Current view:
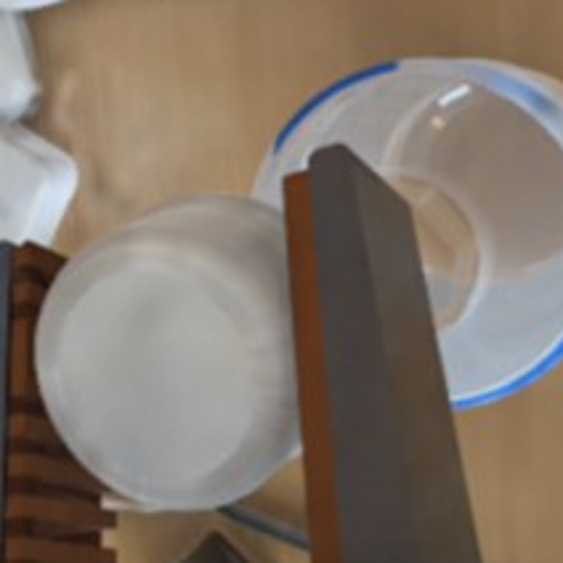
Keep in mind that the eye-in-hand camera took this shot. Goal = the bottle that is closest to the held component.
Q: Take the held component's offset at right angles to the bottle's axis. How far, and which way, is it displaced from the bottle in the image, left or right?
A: 8.9 mm left
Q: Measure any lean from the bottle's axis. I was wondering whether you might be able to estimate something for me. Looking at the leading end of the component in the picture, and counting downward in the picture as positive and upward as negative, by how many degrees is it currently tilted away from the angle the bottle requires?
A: -3.7°
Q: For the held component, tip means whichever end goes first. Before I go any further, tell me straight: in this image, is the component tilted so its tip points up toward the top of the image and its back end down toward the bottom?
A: Yes
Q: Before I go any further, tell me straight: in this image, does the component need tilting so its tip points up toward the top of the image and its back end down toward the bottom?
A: No
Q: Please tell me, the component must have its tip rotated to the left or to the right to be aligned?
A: To the left.
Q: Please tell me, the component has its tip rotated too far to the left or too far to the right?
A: Too far to the right.
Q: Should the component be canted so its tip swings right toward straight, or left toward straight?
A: Left
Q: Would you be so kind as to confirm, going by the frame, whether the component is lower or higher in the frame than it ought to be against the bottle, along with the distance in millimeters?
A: Lower, 0.7 mm
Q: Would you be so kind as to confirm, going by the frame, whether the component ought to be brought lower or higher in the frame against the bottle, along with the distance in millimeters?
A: Higher, 0.7 mm
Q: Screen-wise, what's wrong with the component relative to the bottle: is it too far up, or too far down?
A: It's too far down on the screen.
